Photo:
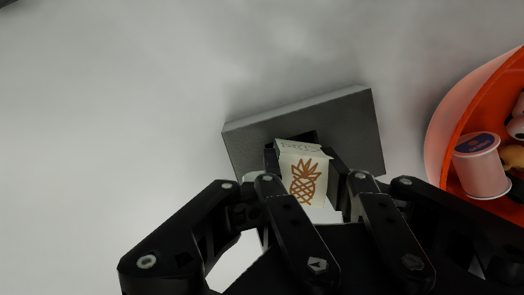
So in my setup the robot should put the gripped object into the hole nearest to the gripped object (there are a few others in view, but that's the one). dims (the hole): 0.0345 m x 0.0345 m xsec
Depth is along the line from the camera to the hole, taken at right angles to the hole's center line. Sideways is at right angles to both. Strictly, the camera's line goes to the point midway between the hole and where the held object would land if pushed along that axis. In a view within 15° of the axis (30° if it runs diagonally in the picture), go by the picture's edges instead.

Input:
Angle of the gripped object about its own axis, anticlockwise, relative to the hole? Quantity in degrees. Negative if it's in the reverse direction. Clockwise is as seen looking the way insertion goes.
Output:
-25
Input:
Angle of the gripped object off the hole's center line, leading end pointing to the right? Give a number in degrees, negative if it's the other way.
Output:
0
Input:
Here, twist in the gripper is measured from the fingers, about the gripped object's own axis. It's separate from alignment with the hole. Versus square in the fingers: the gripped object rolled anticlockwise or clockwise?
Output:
Clockwise
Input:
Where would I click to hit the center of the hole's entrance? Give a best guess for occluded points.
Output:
(296, 161)
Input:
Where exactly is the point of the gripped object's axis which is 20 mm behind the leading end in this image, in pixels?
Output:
(298, 174)
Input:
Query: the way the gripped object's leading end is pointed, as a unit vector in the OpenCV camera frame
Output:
[-0.06, -0.26, 0.96]
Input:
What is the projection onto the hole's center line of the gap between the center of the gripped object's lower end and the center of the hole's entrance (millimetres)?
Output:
1.1
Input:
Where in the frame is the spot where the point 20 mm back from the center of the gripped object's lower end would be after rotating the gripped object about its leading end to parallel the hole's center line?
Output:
(298, 174)
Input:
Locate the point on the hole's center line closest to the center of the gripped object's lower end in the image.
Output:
(296, 162)
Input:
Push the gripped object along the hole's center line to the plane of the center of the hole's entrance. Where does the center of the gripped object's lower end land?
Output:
(293, 162)
